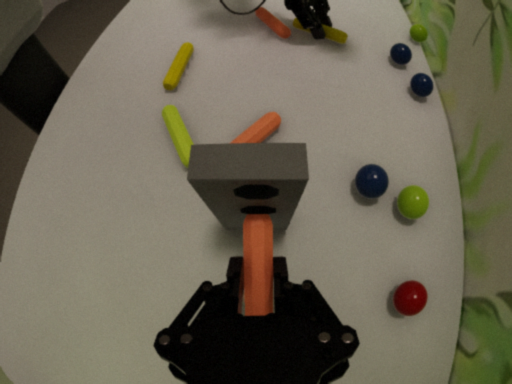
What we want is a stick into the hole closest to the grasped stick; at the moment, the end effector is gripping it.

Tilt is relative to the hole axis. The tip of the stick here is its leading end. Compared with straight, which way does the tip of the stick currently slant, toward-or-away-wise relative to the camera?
Toward the camera
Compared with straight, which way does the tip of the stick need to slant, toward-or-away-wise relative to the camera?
Away from the camera
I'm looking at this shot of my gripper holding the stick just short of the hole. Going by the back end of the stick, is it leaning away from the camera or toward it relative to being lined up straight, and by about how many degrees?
Away from the camera, 14°
